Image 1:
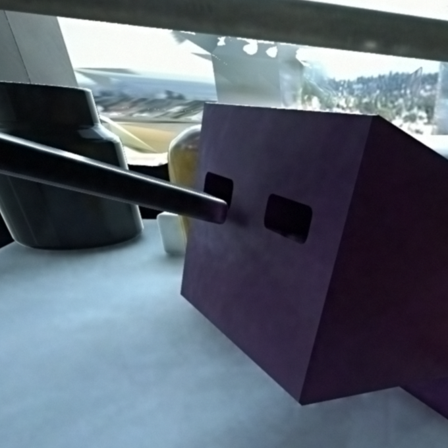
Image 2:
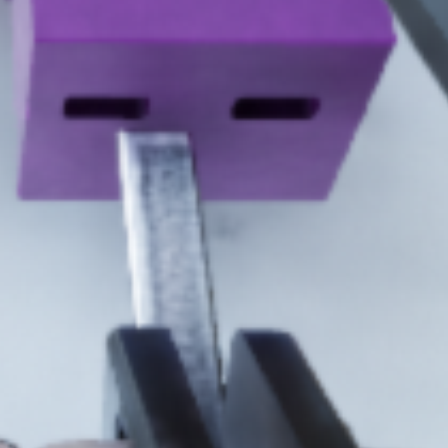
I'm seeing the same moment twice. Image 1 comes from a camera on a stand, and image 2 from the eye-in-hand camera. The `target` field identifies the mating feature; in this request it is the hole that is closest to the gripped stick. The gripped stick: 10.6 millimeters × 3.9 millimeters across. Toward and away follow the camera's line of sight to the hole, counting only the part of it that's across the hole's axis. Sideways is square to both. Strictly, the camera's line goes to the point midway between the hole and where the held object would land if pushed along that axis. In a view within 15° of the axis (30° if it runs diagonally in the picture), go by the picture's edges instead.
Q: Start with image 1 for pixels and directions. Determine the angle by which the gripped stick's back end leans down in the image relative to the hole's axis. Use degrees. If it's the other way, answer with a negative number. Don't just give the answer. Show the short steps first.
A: Leading end at (215, 208)
20 mm back along its center line: (66, 169)
If it were straight, that would be at (65, 173)
The difference has a component of 4.1 px up in the image
At about 8.04 px/mm, that's 4.1 / 8.04 = 0.5 mm
Its back end leans asin(0.5 / 20) = 1° that way, so its leading end points down in the image
Final answer: -1
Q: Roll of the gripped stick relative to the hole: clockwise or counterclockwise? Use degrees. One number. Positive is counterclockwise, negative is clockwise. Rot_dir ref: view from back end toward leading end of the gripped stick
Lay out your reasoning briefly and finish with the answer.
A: Across its leading end, its midline runs from (213, 220) to (217, 197)
Matched to the hole, that would run from (213, 220) to (217, 197)
So it's rolled about 0°
Final answer: 0
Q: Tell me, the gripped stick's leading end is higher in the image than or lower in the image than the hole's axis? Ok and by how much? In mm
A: 3.2 mm lower
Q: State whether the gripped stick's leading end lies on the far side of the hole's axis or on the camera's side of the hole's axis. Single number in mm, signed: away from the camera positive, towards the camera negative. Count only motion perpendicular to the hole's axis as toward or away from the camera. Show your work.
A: Image 1: leading end at (215, 208), hole at (217, 190)
Image 2: leading end at (153, 135), hole at (105, 107)
Let g be the gap along the axis, d the offset away from image 1's camera, and s the offset downward in image 1
s ≈ 3.2 mm
In image 1 it looks -0.1 mm out along the axis: 0.91 g + 0.4 d - 0.01 s = -0.1
In image 2 it looks 6.4 mm across the axis (right is positive): -1.0 d - 0.08 s = 6.4
Solving: g = 2.9 mm, d = -6.7 mm
Final answer: -6.7
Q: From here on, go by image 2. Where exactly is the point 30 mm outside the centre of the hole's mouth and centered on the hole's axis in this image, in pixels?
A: (120, 293)
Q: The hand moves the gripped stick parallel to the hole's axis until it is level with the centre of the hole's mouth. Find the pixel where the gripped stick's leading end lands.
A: (152, 119)
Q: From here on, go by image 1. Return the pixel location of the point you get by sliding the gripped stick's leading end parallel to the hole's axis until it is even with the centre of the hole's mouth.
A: (231, 212)
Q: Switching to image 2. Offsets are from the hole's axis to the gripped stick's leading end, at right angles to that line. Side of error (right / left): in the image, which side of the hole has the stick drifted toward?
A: Right
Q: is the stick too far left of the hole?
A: no
